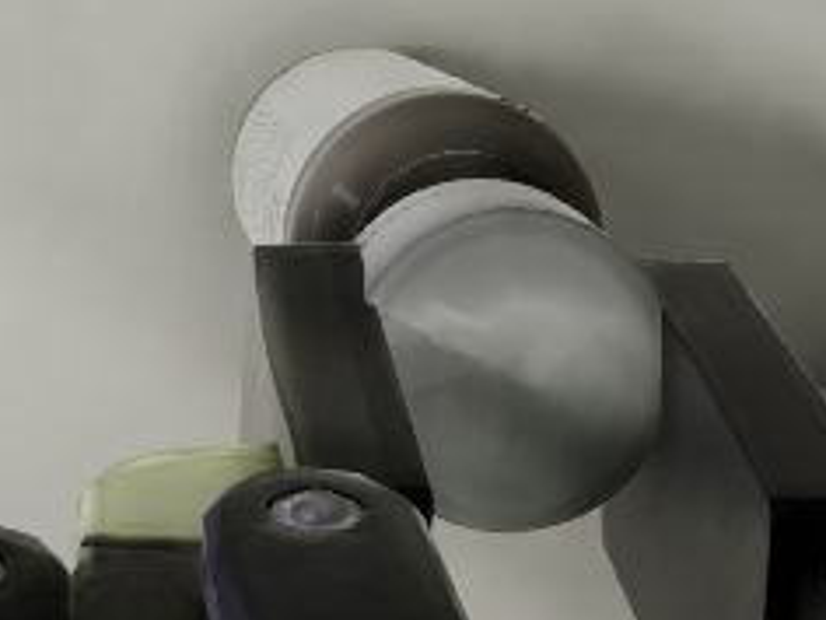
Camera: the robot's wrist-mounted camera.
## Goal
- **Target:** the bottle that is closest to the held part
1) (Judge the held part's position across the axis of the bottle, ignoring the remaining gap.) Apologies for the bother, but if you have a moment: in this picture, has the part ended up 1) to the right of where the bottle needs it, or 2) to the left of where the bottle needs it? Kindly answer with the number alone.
2
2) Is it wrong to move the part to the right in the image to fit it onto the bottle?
No
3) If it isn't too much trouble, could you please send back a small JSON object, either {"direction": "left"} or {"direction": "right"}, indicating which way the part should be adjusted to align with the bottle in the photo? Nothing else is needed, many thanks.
{"direction": "right"}
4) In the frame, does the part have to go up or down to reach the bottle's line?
It has to go up in the frame.
